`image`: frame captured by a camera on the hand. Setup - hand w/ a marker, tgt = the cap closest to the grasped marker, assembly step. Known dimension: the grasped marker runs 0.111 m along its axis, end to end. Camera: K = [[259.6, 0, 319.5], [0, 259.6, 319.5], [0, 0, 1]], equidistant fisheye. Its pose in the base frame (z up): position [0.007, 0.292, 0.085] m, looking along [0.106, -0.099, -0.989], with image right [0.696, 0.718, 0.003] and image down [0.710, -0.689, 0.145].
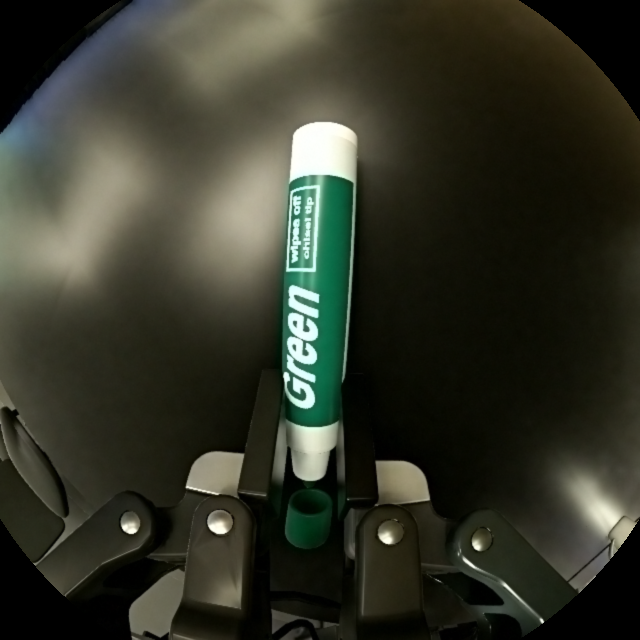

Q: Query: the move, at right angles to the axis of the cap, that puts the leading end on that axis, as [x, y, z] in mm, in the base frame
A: [0.5, 0.5, -0.6]
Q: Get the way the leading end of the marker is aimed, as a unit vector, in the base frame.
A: [0.68, -0.73, 0.01]
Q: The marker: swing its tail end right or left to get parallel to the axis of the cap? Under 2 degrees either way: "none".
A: none
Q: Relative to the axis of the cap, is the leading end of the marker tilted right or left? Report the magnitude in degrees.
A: left, 1 degree
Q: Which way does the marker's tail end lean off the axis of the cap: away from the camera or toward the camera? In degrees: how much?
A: 0 degrees
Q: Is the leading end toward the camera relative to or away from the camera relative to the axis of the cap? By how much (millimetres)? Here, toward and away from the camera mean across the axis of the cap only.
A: toward, 0.6 mm
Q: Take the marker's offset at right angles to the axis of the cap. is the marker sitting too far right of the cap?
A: no
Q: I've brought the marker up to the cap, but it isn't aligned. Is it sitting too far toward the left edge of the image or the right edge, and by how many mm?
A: The left edge, 0.7 mm
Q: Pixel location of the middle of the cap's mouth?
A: (310, 501)
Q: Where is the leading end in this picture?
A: (309, 485)
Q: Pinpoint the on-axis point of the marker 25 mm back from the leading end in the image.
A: (311, 427)
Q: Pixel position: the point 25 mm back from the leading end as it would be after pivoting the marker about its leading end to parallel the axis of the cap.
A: (310, 427)
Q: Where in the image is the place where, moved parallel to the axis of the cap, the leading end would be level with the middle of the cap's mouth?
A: (308, 502)
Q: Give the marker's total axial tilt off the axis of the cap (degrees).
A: 1 degree
